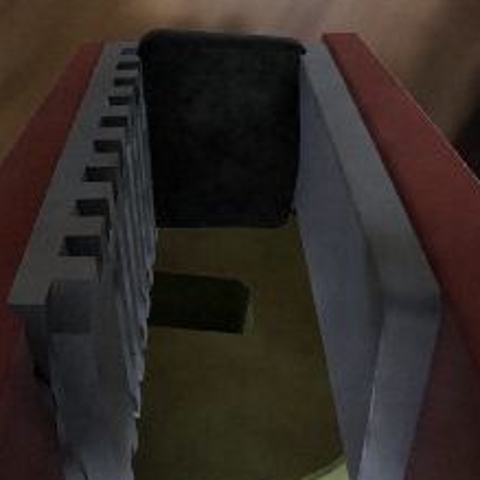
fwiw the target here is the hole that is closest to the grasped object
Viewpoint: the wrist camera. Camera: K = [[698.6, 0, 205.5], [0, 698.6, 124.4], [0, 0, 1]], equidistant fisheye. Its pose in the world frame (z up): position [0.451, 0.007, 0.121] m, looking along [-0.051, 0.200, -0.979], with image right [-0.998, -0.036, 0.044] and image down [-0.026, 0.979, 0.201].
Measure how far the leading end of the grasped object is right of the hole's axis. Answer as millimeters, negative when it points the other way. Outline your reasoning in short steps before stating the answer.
Leading end at (217, 224), hole at (166, 298)
Gap along the axis ≈ 13.8 mm
Pushed straight in, it lands at (200, 318)
Its miss has a component of 36.2 px right
Scale that way ≈ 8.25 px/mm
Offset = 36.2 / 8.25 = 4.4 mm
Answer: 4.4

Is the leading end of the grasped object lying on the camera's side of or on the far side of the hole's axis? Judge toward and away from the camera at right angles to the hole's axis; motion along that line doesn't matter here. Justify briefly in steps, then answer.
Leading end at (217, 224), hole at (166, 298)
Gap along the axis ≈ 13.8 mm
Pushed straight in, it lands at (200, 318)
Its miss has a component of 14.7 px towards the camera
Scale that way ≈ 5.26 px/mm
Offset = 14.7 / 5.26 = 2.8 mm
Answer: camera's side

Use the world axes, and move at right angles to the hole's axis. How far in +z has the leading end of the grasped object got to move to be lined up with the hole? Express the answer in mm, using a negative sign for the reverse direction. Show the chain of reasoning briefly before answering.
Move right ≈ -4.4 mm, along [-0.99, 0.12, 0.09]
Move away from the camera ≈ 2.8 mm, along [-0.11, -0.23, -0.97]
z: -4.4 × 0.09 + 2.8 × -0.97 = -3.1 mm
Answer: -3.1

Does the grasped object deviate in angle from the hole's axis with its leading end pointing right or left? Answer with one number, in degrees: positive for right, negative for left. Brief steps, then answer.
Leading end at (217, 224)
20 mm back along its center line: (227, 50)
If it were straight, that would be at (247, 51)
The difference has a component of 20.4 px left
At about 10.37 px/mm, that's 20.4 / 10.37 = 2.0 mm
Its rear end leans asin(2.0 / 20) = 6° that way, so its leading end points right
Answer: 6

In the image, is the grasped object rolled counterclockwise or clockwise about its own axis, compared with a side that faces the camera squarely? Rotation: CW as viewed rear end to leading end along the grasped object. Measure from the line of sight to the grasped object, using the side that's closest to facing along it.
counterclockwise

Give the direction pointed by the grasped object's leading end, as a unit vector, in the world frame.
[0.00, 0.97, -0.24]

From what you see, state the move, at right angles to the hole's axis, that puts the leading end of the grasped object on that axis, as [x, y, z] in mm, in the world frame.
[4.0, -1.2, -3.1]

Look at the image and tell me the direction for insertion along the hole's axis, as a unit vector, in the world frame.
[0.09, 0.97, -0.24]

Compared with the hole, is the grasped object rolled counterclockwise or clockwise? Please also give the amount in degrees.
clockwise, 1°

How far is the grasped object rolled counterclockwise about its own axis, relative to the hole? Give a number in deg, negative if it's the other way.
-1

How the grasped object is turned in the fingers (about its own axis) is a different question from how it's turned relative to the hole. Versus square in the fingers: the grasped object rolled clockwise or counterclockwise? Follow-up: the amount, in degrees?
0°
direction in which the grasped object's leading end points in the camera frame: [-0.04, 0.90, 0.43]
